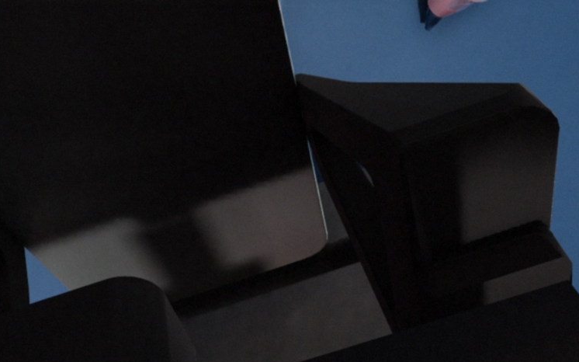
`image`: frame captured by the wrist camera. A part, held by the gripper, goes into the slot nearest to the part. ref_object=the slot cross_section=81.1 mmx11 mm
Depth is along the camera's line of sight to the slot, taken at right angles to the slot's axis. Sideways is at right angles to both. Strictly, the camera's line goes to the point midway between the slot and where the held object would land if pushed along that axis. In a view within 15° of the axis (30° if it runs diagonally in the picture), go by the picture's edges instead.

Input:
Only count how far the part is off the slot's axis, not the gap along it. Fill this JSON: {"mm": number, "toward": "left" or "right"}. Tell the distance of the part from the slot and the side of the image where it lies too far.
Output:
{"mm": 9.0, "toward": "left"}
